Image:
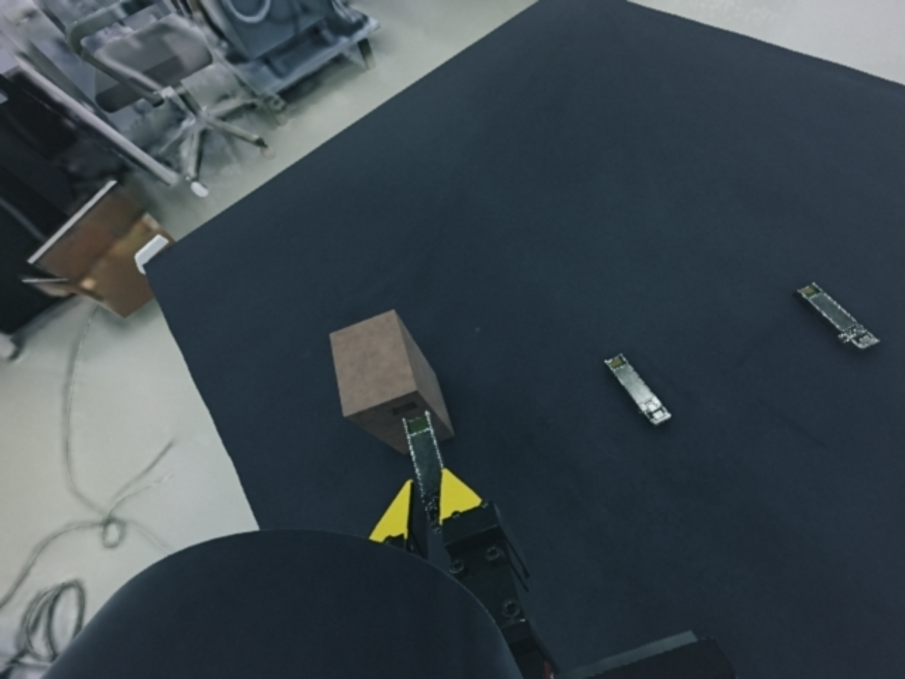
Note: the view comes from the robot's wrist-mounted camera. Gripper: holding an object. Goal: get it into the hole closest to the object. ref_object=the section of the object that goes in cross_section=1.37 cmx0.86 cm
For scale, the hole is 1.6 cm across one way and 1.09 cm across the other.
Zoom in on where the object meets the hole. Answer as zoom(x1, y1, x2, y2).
zoom(290, 330, 510, 550)
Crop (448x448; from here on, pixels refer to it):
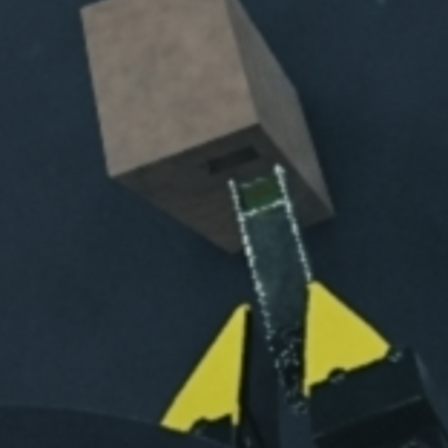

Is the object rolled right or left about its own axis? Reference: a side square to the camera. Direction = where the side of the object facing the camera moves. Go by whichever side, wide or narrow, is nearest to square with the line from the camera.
left

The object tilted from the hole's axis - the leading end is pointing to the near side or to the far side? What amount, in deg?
3° to the far side

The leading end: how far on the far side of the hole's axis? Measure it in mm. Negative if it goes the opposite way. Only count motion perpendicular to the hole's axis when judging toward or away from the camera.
-16.4

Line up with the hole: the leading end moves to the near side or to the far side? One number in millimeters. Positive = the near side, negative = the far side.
-16.4

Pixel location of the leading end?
(257, 176)

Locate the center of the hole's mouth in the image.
(230, 160)

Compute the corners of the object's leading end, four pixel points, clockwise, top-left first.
(228, 180), (278, 161), (285, 172), (238, 190)

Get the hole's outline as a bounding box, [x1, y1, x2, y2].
[198, 145, 261, 175]

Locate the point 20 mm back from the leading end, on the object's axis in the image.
(277, 248)

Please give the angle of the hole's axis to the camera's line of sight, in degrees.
68

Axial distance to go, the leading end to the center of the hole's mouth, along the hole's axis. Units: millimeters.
12.9 mm

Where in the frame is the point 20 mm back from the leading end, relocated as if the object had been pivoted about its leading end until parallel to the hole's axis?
(277, 249)

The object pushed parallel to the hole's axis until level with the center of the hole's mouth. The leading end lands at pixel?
(245, 132)

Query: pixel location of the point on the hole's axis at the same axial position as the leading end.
(241, 202)

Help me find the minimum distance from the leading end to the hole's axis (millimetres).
17.4
